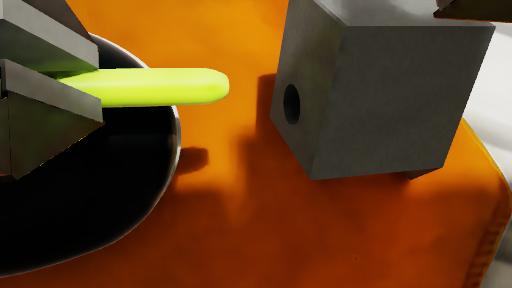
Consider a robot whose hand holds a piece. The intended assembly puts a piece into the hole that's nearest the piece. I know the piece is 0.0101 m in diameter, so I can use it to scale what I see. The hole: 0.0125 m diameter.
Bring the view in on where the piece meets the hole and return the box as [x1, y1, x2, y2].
[90, 0, 370, 280]
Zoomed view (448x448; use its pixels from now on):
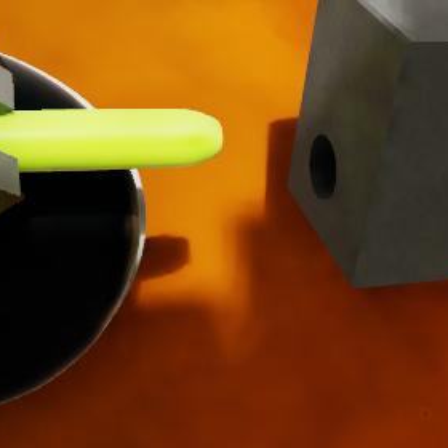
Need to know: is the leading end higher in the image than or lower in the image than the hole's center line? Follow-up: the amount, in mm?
Higher, 6.2 mm
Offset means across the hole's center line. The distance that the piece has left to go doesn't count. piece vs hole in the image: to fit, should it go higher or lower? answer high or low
low
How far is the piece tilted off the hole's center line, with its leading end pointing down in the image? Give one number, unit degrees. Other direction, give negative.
+1
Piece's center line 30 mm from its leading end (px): [41, 140]
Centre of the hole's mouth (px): [322, 167]
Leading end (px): [218, 137]
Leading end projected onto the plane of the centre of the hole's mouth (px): [326, 133]
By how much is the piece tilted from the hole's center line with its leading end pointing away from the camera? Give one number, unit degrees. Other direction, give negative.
+1
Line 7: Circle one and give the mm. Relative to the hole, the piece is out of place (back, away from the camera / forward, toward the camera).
Forward, toward the camera, 2.6 mm
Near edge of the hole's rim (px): [336, 167]
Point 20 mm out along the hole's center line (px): [218, 173]
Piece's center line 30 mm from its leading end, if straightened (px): [41, 143]
